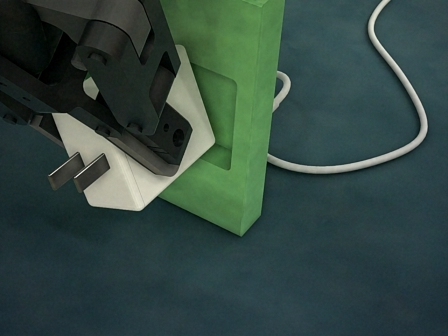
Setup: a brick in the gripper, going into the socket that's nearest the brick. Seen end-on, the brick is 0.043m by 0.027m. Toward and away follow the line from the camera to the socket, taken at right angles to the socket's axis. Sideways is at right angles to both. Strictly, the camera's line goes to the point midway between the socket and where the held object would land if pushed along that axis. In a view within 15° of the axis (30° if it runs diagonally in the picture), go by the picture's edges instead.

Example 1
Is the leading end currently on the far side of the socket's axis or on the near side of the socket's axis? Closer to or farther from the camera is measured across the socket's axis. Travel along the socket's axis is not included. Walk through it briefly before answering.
Leading end at (175, 94), socket at (202, 115)
Gap along the axis ≈ 2.6 mm
Pushed straight in, it lands at (179, 91)
Its miss has a component of 2.0 px to the far side
Scale that way ≈ 1.73 px/mm
Offset = 2.0 / 1.73 = 1.2 mm
So: Far side
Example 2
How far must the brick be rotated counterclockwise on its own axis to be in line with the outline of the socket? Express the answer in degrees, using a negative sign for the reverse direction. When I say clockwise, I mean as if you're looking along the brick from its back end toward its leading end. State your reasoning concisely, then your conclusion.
Across its leading end, its midline runs from (158, 44) to (192, 141)
Matched to the socket, that would run from (177, 47) to (174, 137)
So it's rolled about 24° counterclockwise
So: -24
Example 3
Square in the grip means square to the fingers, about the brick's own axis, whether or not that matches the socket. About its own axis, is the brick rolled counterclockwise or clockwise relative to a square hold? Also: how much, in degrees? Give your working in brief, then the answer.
Across its leading end, its midline runs from (158, 44) to (192, 141)
Square in the fingers, that would run from (162, 44) to (188, 141)
So it's rolled about 5° counterclockwise
So: Counterclockwise, 5°
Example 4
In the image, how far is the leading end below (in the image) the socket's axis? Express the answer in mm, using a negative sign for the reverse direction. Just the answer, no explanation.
-13.1
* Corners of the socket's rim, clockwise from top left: (173, 55), (237, 81), (230, 172), (171, 145)
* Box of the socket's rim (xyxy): [171, 55, 237, 172]
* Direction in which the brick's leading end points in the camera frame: [0.54, -0.52, 0.66]
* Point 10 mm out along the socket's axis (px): (188, 128)
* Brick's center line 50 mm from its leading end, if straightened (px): (95, 161)
